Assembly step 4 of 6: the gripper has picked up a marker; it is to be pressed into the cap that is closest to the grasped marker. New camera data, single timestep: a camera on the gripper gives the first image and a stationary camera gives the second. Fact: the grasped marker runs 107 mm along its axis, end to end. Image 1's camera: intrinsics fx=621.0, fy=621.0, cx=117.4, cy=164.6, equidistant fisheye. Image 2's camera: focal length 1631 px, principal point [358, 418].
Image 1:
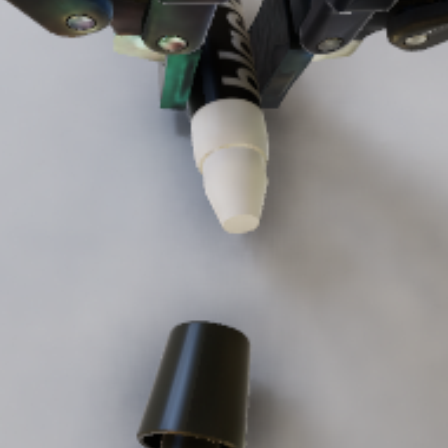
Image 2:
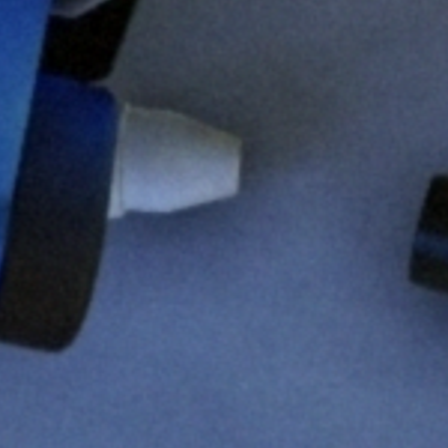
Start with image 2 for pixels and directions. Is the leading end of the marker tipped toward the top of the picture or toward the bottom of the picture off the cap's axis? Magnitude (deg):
up, 9.7°
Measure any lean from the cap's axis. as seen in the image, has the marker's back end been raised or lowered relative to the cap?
it's been lowered.
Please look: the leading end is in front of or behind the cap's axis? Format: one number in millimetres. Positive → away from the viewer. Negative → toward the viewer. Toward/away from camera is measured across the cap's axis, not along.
0.9
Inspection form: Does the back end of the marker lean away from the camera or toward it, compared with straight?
The back end leans 9.4° toward the camera.
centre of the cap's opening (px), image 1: [210, 339]
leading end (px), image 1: [240, 224]
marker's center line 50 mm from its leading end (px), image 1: [218, 60]
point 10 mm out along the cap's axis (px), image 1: [217, 295]
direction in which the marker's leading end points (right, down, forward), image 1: [0.00, 0.81, -0.58]
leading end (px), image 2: [238, 166]
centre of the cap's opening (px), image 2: [422, 228]
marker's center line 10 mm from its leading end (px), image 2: [168, 161]
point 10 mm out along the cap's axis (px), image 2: [354, 212]
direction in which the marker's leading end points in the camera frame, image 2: [1.00, 0.06, 0.04]
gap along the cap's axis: 28.0 mm
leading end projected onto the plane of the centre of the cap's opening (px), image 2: [426, 211]
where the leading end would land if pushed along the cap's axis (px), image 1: [223, 340]
